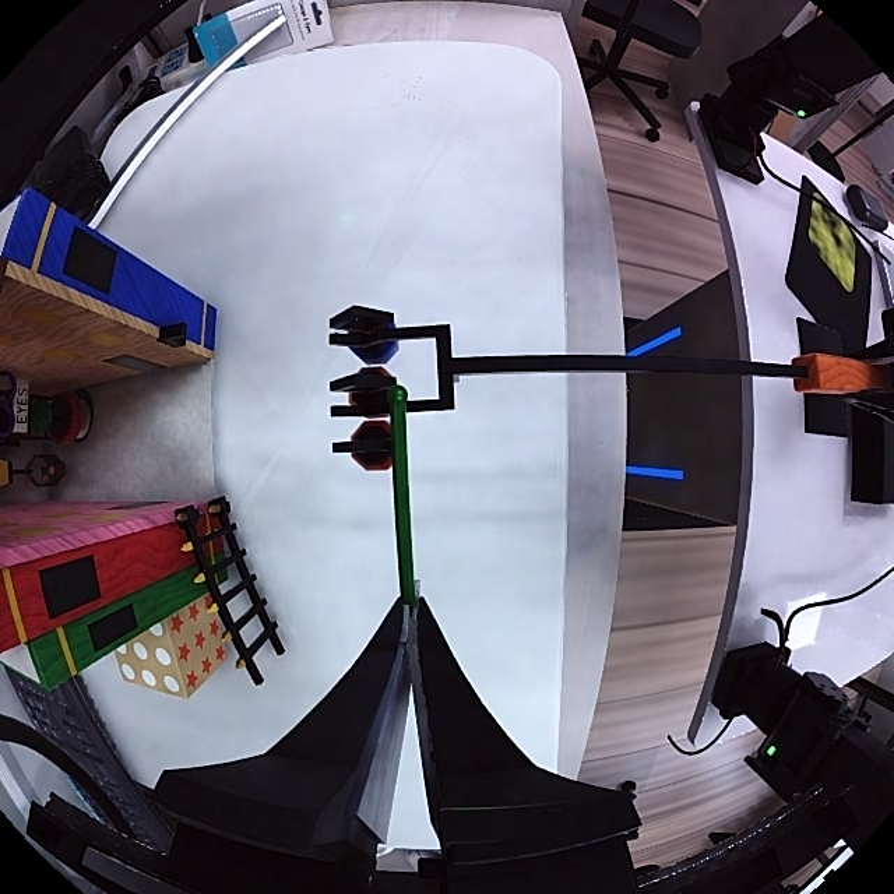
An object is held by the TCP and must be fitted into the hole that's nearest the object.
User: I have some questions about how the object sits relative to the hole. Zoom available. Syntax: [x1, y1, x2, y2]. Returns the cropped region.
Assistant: [280, 360, 480, 560]
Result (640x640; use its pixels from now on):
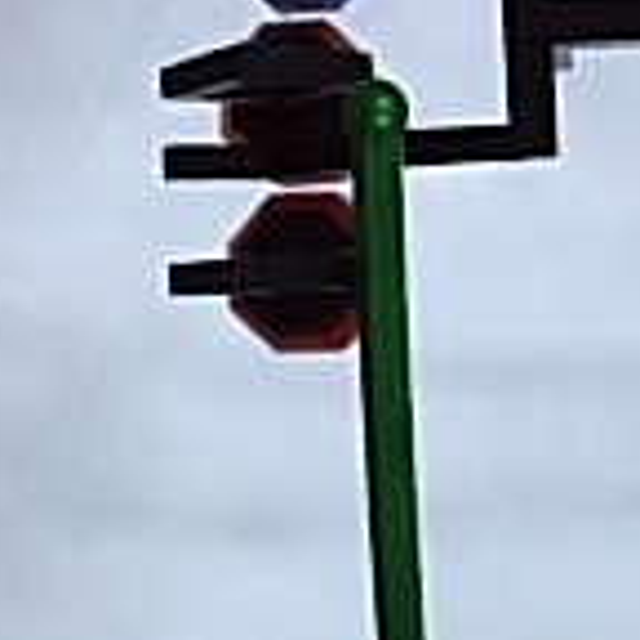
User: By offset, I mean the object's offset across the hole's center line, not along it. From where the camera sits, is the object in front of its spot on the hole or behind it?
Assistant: in front
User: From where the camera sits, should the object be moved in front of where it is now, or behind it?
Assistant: behind
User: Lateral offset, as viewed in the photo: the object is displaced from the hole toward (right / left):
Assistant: Right
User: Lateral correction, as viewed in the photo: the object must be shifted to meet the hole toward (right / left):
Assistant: Left
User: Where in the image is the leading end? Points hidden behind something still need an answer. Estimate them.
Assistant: (374, 77)
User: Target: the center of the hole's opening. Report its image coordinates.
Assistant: (265, 92)
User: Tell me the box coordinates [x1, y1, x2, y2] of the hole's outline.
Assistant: [198, 83, 333, 100]
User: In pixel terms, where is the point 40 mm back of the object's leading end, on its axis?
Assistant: (396, 569)
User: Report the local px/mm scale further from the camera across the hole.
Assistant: 1.7
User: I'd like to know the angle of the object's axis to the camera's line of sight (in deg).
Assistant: 85 degrees
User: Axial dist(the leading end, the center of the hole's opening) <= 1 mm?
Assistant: yes
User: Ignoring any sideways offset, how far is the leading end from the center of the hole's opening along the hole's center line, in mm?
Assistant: 1 mm
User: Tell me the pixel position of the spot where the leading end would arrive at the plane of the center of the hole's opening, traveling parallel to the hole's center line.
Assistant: (374, 69)
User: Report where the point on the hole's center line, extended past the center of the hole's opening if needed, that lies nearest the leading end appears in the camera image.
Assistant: (265, 99)
